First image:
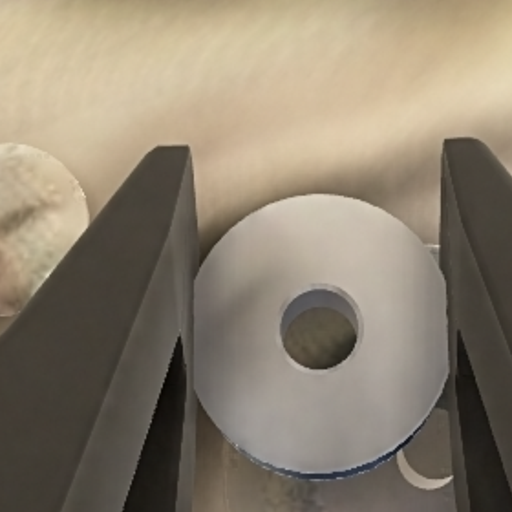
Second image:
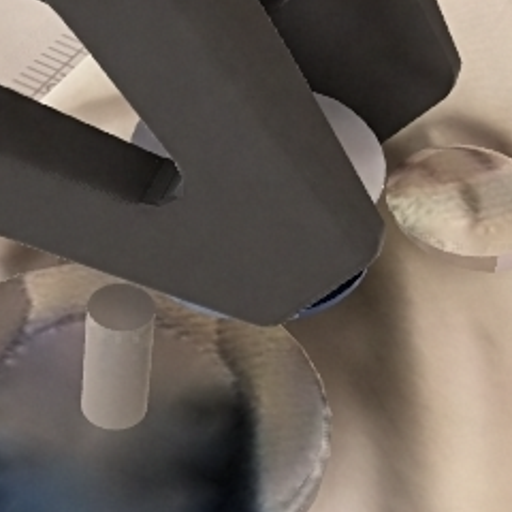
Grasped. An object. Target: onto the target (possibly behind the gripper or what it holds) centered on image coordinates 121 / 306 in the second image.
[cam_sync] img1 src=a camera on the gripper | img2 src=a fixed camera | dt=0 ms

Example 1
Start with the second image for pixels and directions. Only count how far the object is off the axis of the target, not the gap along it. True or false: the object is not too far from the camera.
False
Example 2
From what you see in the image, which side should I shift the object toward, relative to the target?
The left
